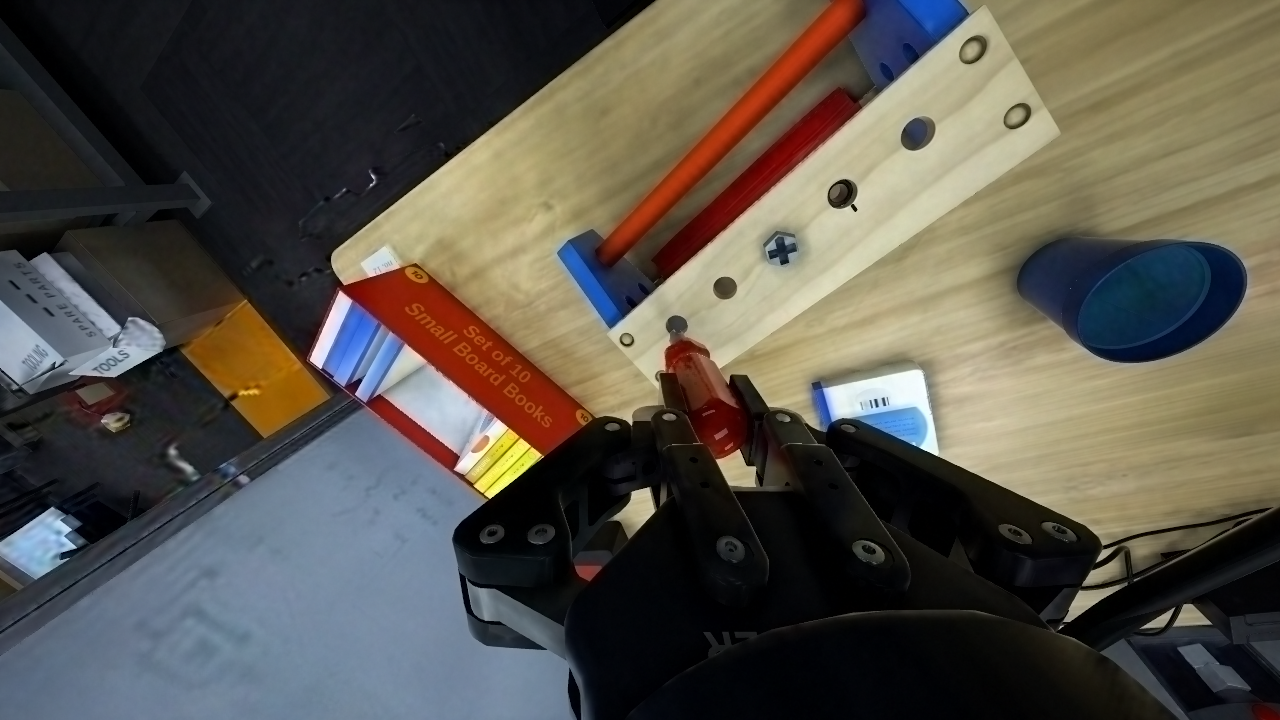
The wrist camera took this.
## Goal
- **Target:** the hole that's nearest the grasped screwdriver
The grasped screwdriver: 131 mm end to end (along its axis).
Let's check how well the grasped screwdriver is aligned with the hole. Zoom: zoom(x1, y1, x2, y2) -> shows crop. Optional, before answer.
zoom(620, 280, 720, 380)
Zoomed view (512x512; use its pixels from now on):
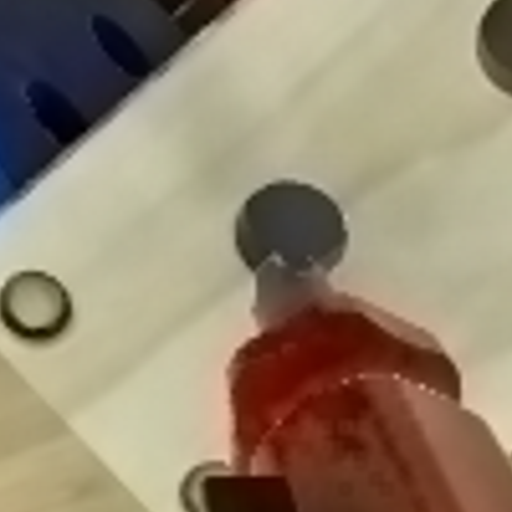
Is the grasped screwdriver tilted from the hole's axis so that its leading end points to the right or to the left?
left
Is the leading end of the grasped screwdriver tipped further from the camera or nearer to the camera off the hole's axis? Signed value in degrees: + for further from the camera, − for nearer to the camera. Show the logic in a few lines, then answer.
Leading end at (279, 268)
50 mm back along its center line: (333, 397)
If it were straight, that would be at (215, 441)
The difference has a component of 73.2 px nearer to the camera
At about 8.23 px/mm, that's 73.2 / 8.23 = 8.9 mm
Its back end leans asin(8.9 / 50) = 10° that way, so its leading end points further from the camera
Final answer: 10
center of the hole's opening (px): (290, 235)
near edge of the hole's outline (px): (308, 185)
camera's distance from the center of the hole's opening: 27.1 cm
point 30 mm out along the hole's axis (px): (257, 326)
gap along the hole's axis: 5.7 mm
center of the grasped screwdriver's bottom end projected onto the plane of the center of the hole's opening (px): (284, 251)
